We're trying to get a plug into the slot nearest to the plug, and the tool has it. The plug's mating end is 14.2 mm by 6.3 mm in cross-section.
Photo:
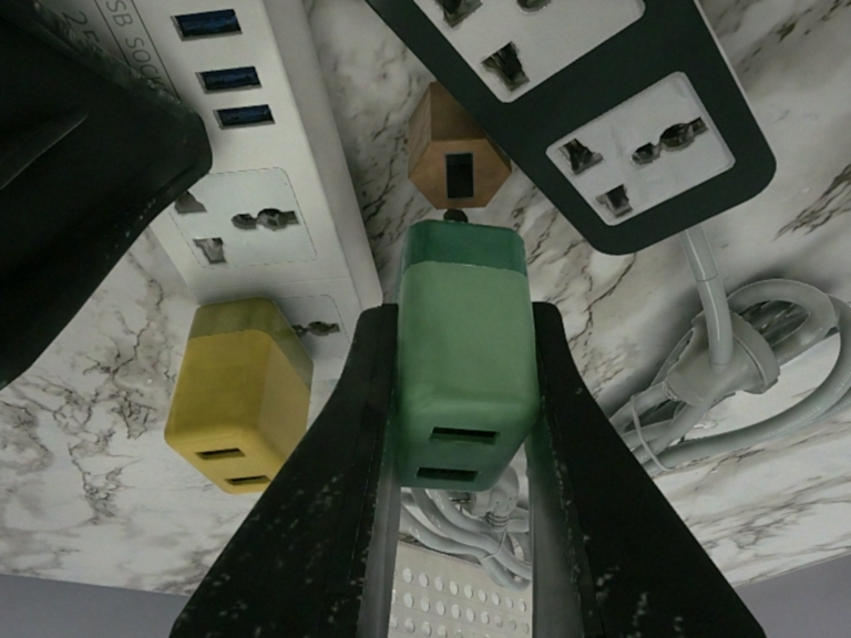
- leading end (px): [450, 228]
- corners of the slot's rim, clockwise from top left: [445, 154], [473, 152], [473, 197], [447, 198]
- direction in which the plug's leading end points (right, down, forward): [0.00, -0.81, 0.59]
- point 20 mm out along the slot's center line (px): [462, 233]
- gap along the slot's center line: 13 mm
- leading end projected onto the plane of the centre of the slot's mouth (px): [448, 192]
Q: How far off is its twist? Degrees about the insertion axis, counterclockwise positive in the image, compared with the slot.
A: -13
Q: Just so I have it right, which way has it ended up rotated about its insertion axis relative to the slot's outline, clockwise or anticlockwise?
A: Clockwise
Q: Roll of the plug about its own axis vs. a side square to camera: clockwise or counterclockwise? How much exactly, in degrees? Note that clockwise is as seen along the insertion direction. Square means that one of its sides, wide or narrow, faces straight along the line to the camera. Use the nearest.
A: clockwise, 12°
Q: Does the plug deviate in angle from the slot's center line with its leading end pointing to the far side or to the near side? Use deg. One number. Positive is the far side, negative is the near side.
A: 0
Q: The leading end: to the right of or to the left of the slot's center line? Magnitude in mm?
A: left, 3 mm
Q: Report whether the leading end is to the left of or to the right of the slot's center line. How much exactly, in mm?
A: left, 3 mm
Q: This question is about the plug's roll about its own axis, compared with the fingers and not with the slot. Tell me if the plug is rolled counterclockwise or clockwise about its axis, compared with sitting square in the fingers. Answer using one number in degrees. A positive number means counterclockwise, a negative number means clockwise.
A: -11
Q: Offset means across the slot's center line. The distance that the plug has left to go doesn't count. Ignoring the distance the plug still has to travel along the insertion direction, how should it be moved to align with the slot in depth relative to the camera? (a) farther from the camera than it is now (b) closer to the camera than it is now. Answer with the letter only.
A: b
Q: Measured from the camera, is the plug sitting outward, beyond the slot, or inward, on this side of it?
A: Outward
